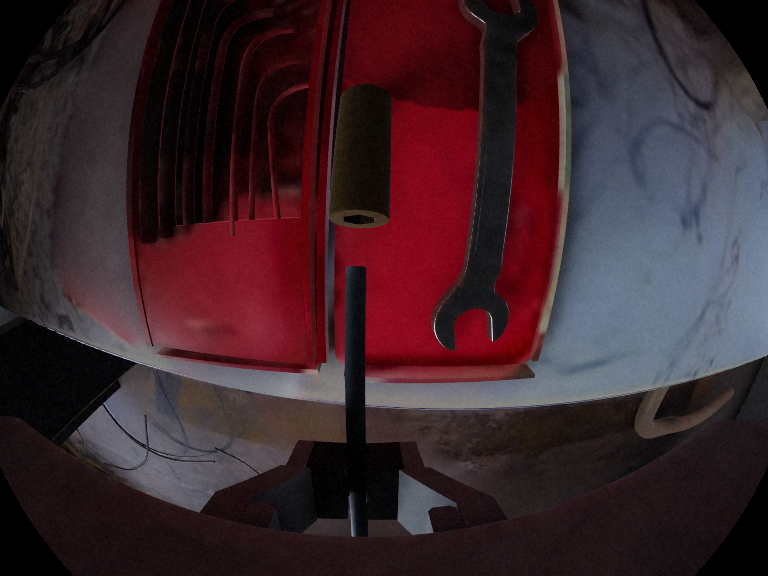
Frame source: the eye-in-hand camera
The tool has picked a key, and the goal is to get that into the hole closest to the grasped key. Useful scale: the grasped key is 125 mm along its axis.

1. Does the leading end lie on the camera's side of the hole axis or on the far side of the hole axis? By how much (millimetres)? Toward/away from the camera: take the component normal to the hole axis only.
1.8 mm to the camera's side
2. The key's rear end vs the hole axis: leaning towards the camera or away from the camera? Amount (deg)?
1° away
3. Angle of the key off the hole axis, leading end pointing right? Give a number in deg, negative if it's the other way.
-1
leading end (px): (356, 267)
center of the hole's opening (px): (358, 219)
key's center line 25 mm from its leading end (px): (356, 360)
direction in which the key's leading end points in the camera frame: [0.00, -1.00, 0.06]
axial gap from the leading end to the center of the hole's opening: 13.9 mm
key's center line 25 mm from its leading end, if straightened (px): (353, 360)
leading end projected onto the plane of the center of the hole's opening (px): (358, 217)
